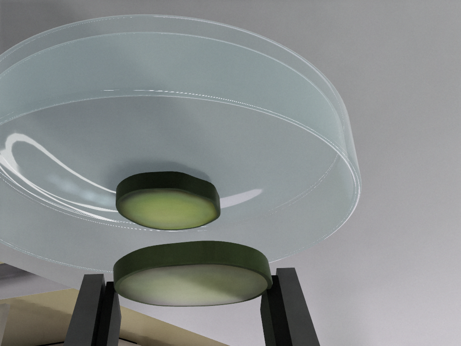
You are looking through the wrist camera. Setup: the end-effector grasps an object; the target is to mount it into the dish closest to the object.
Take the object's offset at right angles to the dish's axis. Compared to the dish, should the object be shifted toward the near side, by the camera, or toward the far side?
Toward the far side, 12.5 mm.
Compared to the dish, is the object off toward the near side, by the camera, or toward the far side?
Toward the near side, 12.5 mm.
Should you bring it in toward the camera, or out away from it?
Out away from it
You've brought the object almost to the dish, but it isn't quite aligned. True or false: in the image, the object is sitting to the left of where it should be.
False
